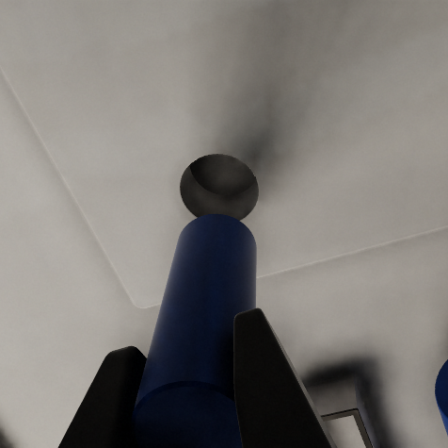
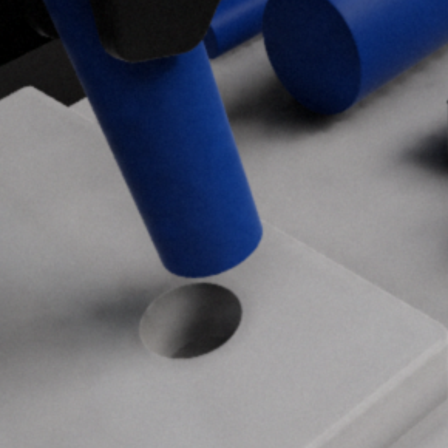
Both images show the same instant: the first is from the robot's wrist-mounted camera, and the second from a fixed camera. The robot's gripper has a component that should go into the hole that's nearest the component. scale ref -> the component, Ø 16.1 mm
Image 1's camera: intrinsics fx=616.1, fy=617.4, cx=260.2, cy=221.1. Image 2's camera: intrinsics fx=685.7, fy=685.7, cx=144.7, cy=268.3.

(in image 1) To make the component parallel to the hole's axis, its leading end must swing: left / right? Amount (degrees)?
Right, 1°
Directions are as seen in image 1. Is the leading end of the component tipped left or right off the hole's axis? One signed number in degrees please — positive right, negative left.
-1
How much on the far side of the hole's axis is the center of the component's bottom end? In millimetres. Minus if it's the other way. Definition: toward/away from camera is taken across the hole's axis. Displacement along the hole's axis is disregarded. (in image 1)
6.5
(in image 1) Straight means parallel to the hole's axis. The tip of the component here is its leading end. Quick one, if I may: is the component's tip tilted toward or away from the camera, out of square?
Away
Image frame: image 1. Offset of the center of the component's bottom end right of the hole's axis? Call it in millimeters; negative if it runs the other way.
1.9
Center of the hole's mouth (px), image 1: x=219, y=190
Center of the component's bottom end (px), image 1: x=217, y=248
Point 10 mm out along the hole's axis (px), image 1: x=214, y=213
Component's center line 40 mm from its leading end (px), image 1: x=198, y=382
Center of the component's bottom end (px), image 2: x=211, y=243
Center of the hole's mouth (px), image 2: x=189, y=318
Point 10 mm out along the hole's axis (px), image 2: x=174, y=273
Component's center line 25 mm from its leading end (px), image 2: x=155, y=99
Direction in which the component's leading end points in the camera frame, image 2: [0.35, 0.73, 0.59]
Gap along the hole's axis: 12.5 mm
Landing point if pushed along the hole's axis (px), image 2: x=227, y=301
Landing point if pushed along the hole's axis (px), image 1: x=222, y=218
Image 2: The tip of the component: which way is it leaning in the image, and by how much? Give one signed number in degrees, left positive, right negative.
-4°
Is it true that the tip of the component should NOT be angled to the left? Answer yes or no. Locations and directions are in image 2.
no
